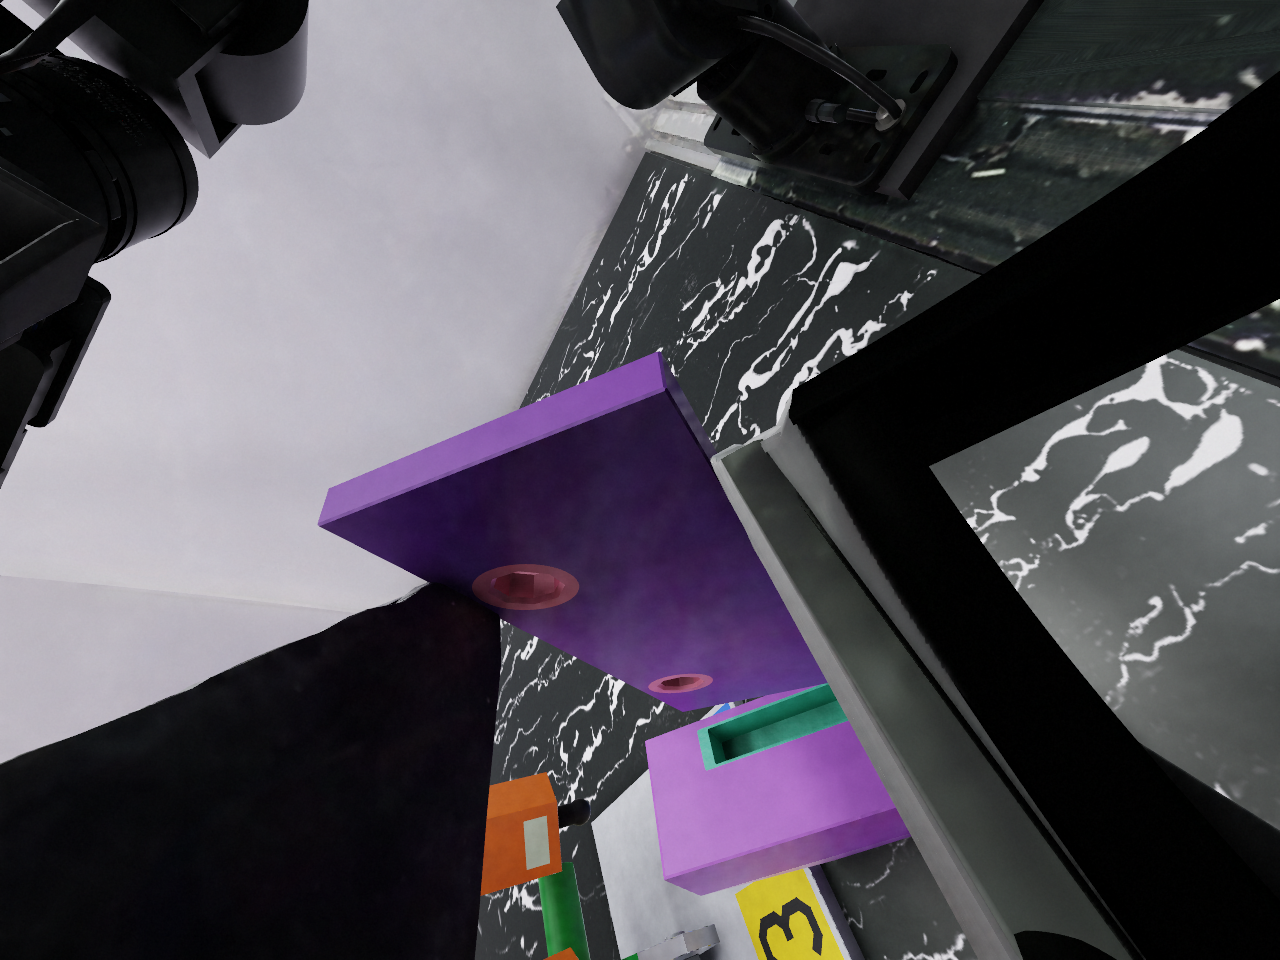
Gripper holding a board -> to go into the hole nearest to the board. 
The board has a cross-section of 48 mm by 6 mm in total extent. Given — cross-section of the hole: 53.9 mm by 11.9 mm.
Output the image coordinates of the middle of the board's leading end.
[755, 686]

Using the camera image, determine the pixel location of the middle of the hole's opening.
[784, 719]

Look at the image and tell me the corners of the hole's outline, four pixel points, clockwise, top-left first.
[707, 729], [854, 674], [871, 709], [715, 764]

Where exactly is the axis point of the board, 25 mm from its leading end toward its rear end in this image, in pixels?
[731, 666]

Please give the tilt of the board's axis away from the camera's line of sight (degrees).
18

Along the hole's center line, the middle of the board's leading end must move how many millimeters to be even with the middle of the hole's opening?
27 mm

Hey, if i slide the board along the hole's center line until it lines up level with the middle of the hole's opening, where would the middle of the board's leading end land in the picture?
[782, 720]

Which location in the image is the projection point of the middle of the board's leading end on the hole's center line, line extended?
[757, 686]

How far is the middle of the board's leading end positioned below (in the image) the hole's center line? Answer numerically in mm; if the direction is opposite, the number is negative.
0

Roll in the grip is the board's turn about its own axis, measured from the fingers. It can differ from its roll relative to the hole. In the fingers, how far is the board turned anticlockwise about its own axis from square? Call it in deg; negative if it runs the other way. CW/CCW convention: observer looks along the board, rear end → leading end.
-9

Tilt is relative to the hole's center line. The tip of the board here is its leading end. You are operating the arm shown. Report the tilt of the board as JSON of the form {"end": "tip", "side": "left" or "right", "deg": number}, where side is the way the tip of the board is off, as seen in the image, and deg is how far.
{"end": "tip", "side": "left", "deg": 2}

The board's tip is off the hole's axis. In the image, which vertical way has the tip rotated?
Up

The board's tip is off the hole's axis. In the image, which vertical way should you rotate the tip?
Down

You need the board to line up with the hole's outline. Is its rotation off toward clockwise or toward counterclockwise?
It's off toward clockwise.

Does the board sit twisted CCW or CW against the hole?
It sits twisted 8° CW.

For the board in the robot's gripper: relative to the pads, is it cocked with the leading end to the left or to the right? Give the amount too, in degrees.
1° right

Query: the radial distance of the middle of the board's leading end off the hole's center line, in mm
1
